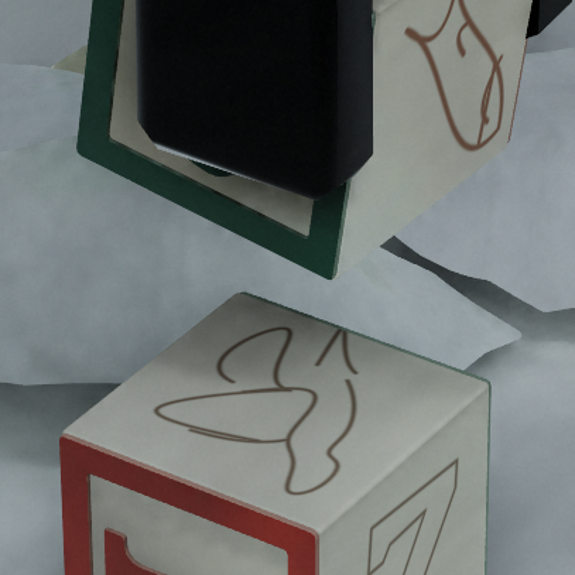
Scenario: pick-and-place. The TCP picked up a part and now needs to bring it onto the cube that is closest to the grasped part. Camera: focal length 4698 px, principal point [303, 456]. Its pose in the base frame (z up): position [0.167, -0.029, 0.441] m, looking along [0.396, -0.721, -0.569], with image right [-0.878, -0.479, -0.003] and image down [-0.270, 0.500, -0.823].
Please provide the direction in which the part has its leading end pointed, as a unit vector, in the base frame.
[0.14, 0.00, -0.99]
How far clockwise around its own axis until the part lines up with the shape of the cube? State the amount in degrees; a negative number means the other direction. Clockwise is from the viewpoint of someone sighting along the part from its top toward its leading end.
0
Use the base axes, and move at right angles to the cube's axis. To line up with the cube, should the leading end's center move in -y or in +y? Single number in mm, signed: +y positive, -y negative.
10.7
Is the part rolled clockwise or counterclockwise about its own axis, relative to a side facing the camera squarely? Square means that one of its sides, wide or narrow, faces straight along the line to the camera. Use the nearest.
Clockwise
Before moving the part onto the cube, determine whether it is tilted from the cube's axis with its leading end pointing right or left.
Left
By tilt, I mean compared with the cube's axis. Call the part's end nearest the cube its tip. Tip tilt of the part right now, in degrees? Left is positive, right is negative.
+7°
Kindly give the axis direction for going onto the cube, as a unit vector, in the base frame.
[0.00, 0.00, -1.00]
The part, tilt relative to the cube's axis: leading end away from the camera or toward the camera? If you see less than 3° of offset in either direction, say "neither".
Away
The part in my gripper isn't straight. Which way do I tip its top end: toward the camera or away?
Away from the camera.
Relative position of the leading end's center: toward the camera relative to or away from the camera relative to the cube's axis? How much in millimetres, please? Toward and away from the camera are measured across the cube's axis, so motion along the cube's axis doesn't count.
Away, 11.2 mm
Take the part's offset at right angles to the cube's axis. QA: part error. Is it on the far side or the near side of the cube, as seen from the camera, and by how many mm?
Far side, 11.2 mm
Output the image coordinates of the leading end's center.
[294, 150]
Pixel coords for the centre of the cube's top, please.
[276, 405]
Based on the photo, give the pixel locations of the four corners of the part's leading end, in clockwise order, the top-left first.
[73, 154], [258, 25], [510, 147], [333, 284]
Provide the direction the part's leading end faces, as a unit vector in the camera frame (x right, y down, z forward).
[-0.12, 0.78, 0.61]
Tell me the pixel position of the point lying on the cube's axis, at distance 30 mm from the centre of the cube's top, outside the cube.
[274, 134]
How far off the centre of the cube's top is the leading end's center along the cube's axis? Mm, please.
21.6 mm
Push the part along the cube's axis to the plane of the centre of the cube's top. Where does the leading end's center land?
[295, 341]
